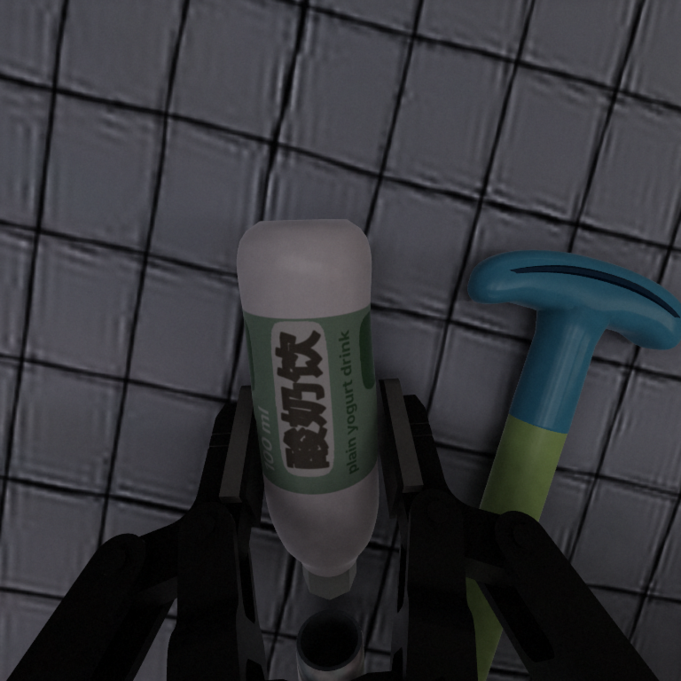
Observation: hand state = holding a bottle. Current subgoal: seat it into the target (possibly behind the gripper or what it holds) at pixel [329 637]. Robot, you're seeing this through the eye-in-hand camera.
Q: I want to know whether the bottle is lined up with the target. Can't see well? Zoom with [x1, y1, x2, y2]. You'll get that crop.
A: [160, 351, 490, 681]
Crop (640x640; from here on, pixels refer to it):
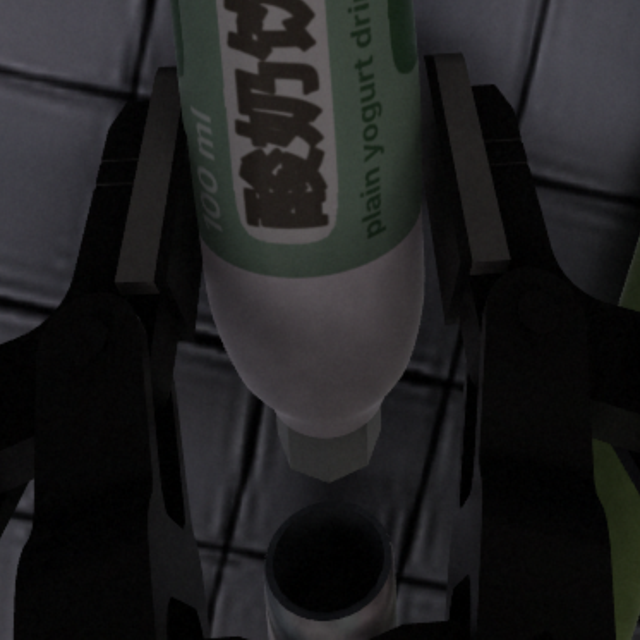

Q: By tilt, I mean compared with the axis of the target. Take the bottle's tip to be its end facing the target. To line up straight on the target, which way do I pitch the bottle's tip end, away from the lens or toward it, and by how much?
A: Toward the lens, 12°

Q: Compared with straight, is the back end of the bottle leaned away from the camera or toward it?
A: Toward the camera

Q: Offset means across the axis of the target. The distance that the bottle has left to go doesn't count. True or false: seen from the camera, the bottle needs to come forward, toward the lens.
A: True

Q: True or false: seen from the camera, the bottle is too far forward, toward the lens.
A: False

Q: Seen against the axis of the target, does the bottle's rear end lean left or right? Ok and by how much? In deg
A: 0°

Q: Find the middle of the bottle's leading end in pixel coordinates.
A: x=329, y=431

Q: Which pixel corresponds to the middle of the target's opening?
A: x=328, y=556

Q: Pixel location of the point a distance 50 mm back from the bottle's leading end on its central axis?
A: x=314, y=216

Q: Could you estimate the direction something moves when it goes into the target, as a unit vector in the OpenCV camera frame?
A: [0.07, 0.99, 0.11]

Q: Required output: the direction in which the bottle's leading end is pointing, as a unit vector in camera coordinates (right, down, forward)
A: [0.04, 0.95, 0.32]

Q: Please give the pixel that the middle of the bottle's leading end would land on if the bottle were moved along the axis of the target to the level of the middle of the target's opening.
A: x=338, y=534

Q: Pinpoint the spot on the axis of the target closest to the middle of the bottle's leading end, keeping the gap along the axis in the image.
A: x=319, y=450

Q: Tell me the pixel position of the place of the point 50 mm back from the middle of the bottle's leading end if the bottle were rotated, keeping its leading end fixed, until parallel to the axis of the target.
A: x=309, y=185
